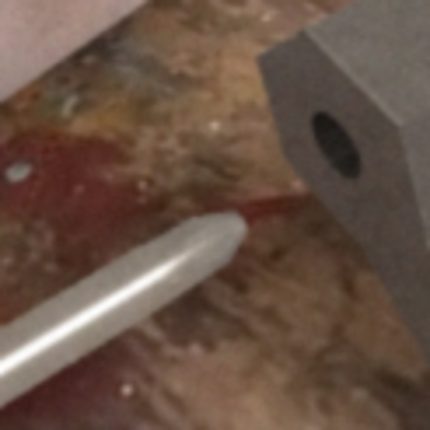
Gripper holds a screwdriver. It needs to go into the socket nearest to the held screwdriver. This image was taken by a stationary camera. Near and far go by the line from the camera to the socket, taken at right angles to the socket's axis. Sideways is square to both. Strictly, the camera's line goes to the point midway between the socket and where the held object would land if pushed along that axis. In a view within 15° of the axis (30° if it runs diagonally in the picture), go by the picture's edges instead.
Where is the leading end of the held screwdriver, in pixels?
(241, 220)
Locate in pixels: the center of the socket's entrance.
(336, 145)
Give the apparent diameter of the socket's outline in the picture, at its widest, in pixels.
77 px
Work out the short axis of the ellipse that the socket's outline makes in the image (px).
32 px
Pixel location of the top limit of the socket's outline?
(315, 112)
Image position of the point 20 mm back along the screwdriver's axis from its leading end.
(67, 326)
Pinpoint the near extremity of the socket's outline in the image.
(350, 136)
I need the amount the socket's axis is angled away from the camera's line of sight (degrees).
65 deg
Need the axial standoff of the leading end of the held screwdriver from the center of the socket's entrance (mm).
11.9 mm
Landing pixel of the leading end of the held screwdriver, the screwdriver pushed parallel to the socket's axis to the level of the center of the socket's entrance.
(337, 163)
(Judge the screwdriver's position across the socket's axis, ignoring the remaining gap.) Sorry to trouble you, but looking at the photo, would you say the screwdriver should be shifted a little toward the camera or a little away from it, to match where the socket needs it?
toward
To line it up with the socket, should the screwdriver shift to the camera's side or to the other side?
the camera's side
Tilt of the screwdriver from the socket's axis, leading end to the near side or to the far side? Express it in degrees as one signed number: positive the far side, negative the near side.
-1
